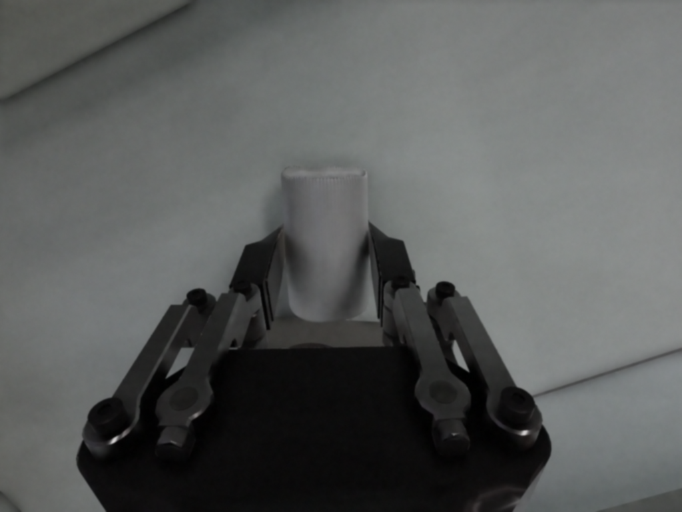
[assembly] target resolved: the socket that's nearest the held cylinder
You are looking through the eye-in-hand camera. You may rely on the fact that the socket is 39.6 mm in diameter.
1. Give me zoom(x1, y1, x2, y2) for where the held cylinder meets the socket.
zoom(130, 110, 510, 490)
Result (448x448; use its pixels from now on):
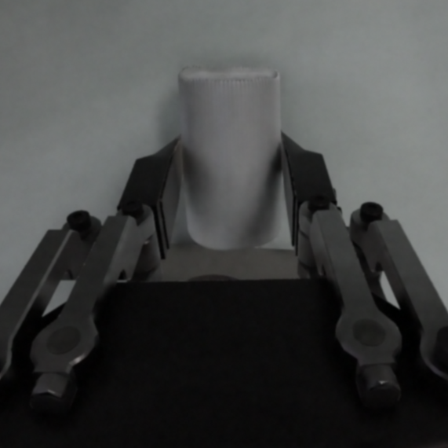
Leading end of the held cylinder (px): (234, 229)
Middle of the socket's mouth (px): (215, 302)
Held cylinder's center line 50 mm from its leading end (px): (229, 107)
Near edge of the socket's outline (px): (211, 335)
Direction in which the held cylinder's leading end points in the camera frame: [0.03, 0.94, 0.34]
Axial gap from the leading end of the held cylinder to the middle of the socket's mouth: 0.031 m
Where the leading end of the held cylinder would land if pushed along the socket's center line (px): (230, 293)
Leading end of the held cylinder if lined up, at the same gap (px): (219, 236)

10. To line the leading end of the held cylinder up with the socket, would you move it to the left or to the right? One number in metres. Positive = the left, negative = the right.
0.006

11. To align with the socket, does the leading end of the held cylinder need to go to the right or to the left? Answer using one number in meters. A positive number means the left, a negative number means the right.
0.006

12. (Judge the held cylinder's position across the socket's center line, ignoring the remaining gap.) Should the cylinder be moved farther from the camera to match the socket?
No

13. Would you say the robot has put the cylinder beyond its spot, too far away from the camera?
Yes

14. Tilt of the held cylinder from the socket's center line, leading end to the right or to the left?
Right

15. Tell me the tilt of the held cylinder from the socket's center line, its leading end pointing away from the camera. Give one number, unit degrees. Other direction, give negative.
-1
